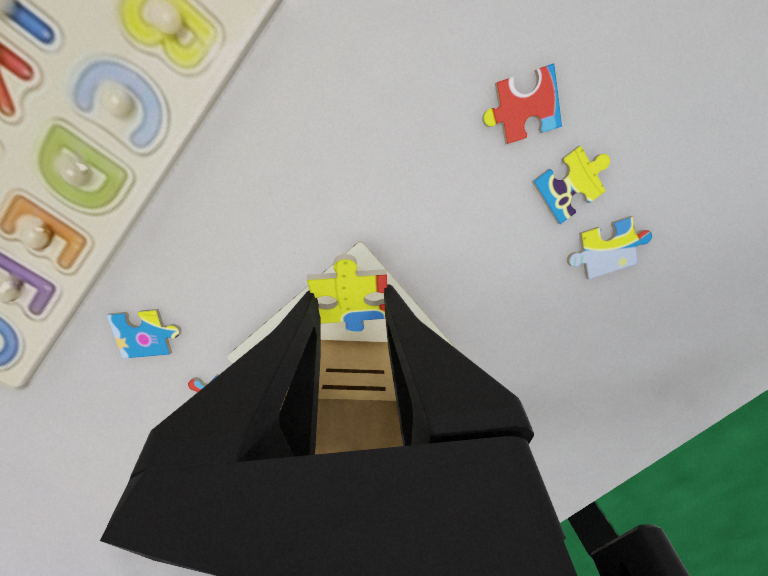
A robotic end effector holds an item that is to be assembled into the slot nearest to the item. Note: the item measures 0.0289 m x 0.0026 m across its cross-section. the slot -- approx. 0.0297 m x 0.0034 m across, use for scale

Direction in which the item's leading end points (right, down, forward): [0.02, 0.62, 0.78]
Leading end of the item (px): [355, 330]
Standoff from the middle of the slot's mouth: 28 mm
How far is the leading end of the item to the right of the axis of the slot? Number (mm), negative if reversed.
0
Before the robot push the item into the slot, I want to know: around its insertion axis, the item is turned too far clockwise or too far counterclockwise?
Too far counterclockwise
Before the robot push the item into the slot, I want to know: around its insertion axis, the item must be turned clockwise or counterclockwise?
Clockwise
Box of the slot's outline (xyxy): [321, 384, 385, 391]
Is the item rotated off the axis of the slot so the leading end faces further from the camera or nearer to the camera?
Further
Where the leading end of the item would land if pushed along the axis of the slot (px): [353, 383]
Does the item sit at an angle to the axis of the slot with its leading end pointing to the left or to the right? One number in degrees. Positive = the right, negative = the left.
6
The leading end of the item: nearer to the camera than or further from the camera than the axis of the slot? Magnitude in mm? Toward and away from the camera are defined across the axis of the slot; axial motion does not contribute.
Further, 4 mm
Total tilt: 34 degrees
